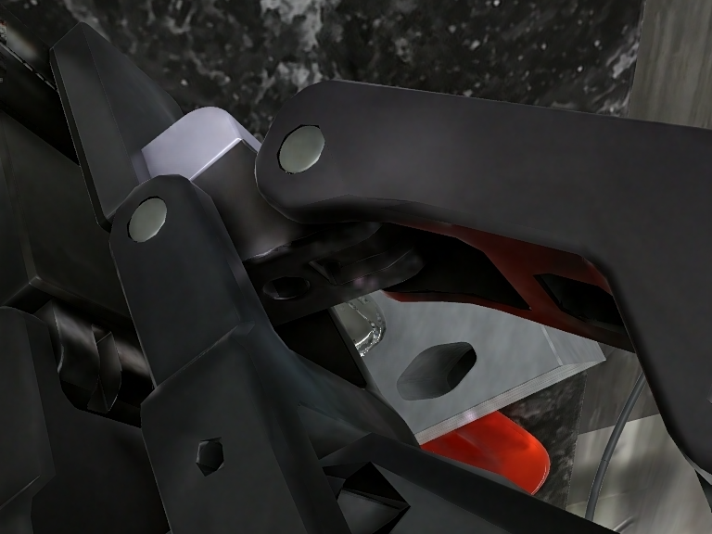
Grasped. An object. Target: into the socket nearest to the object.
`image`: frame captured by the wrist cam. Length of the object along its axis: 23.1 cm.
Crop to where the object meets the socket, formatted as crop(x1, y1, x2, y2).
crop(240, 200, 530, 490)
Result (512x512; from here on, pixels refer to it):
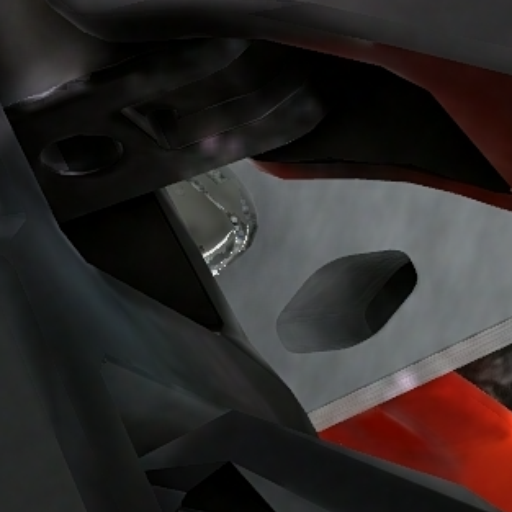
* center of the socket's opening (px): (344, 302)
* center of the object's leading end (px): (217, 262)
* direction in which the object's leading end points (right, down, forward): [0.51, 0.47, 0.72]
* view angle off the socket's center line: 24°
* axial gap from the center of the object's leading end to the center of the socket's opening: 18.0 mm
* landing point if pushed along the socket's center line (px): (277, 260)
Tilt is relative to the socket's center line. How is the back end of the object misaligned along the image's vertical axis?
Tilted up
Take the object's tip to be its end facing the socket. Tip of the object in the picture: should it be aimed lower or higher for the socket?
higher
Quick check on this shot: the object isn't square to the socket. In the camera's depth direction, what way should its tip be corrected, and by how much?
Away from the camera, 3°
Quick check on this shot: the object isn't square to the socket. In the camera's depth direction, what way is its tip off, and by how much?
Toward the camera, 3°
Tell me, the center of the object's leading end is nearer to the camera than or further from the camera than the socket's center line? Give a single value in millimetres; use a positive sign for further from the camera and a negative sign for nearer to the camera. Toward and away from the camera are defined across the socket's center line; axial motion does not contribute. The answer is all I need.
10.0
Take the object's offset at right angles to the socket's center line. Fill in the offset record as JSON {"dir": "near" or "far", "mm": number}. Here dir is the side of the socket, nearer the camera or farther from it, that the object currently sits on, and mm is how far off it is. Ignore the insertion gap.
{"dir": "far", "mm": 10.0}
